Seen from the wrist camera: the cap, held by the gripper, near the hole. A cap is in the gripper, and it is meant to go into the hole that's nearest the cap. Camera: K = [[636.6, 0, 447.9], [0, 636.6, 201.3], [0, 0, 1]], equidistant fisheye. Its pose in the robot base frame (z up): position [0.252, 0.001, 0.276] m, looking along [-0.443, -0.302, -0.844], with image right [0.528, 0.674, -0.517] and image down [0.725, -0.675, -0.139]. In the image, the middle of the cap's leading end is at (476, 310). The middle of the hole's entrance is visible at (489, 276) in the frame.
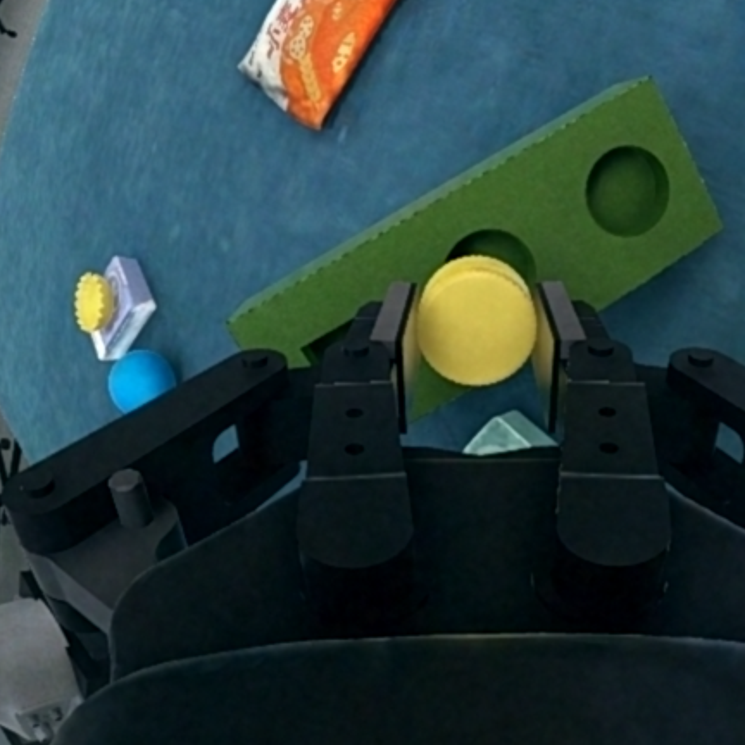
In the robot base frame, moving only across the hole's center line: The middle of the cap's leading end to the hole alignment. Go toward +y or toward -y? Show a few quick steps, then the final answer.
Move to the right ≈ 9.6 mm, along [0.47, 0.64, -0.60]
Move toward the bottom of the picture ≈ -2.4 mm, along [0.69, -0.70, -0.21]
y: 9.6 × 0.64 + -2.4 × -0.7 = 7.8 mm
Answer: +y
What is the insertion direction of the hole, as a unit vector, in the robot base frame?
[-0.55, -0.32, -0.77]
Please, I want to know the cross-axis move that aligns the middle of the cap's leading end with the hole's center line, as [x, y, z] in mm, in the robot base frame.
[2.9, 7.8, -5.3]
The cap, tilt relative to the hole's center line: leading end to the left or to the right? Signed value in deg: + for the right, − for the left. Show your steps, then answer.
Leading end at (476, 310)
10 mm back along its center line: (476, 319)
If it were straight, that would be at (482, 320)
The difference has a component of 5.7 px to the left
At about 3.89 px/mm, that's 5.7 / 3.89 = 1.5 mm
Its tail end leans asin(1.5 / 10) = 9° that way, so its leading end points to the right
Answer: 9
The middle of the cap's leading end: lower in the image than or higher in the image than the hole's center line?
Lower
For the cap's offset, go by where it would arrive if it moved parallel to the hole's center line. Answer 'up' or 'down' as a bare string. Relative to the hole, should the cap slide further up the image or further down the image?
up
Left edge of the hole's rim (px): (442, 277)
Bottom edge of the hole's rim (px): (489, 322)
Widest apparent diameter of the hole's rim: 96 px
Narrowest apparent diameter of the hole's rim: 92 px
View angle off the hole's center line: 15°
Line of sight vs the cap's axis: 14°
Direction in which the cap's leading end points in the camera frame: [0.04, -0.07, 1.00]
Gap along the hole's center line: 34.1 mm
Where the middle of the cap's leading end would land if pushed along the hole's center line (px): (460, 284)
